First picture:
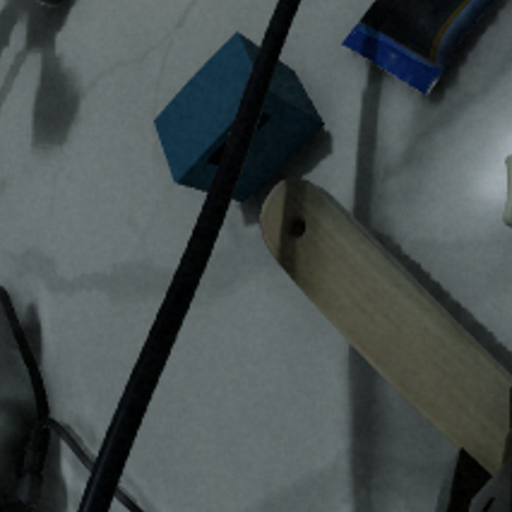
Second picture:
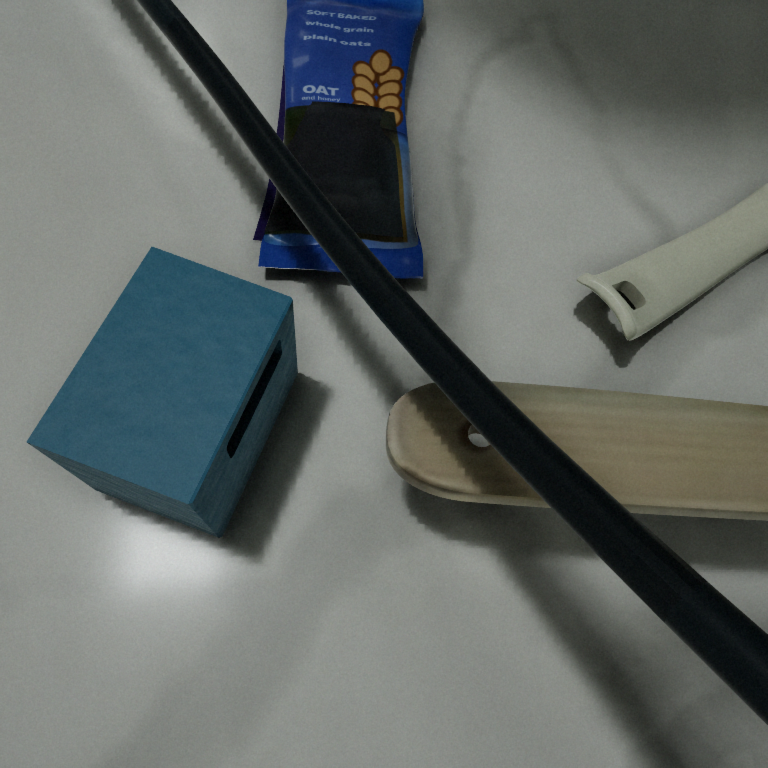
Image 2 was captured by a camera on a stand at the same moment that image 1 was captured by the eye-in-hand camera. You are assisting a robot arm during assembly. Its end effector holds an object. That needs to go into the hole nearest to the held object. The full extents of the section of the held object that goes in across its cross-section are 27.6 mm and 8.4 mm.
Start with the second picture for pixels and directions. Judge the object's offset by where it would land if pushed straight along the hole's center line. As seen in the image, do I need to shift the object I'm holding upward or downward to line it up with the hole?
downward
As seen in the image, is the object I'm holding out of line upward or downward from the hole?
upward
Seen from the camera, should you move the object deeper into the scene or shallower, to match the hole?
Shallower
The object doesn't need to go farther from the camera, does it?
No, it doesn't.
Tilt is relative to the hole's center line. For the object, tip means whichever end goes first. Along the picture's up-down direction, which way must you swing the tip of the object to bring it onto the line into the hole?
Upward
